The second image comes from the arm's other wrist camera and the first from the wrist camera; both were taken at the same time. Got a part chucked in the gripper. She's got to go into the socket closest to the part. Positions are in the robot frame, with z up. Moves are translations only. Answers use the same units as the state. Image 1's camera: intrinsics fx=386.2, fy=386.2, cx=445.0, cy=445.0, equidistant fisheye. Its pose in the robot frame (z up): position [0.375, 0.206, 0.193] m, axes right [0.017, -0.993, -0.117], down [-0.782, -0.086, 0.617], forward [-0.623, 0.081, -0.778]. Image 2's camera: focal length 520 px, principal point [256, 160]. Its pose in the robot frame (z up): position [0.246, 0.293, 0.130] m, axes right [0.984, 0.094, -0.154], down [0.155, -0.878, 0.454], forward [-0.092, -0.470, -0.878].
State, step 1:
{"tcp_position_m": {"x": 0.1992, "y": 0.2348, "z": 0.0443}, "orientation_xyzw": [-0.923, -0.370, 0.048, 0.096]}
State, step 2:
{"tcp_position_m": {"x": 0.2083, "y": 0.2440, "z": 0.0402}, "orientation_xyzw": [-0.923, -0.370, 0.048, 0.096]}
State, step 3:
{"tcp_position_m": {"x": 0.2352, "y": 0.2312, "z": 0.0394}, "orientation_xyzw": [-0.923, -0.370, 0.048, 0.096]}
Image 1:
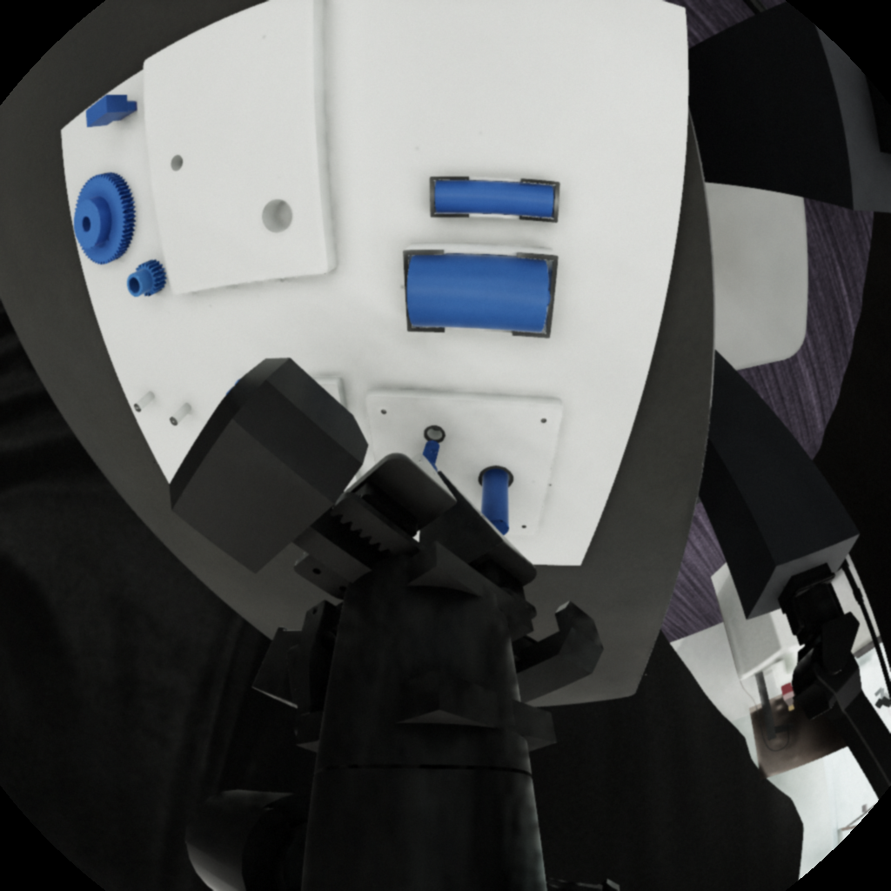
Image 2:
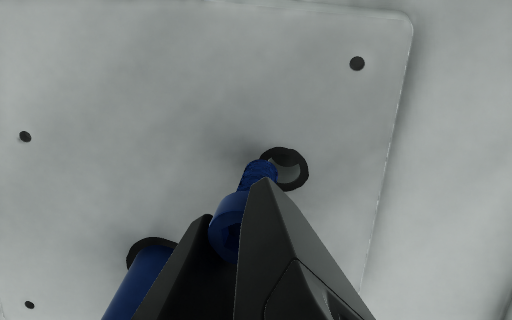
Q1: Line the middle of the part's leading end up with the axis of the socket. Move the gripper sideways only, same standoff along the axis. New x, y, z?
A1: {"x": 0.2400, "y": 0.2307, "z": 0.0394}

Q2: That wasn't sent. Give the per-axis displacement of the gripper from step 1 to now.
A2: {"x": 0.0360, "y": -0.0036, "z": -0.0049}

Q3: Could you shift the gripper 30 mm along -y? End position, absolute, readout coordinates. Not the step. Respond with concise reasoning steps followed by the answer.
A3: Now at {"x": 0.2352, "y": 0.2312, "z": 0.0394}
Move by {"x": 0.0000, "y": -0.0300, "z": 0.0000}
x: 0.2352 + 0.0000 = 0.2352
y: 0.2312 - 0.0300 = 0.2012
z: 0.0394 + 0.0000 = 0.0394
=> {"x": 0.2352, "y": 0.2012, "z": 0.0394}
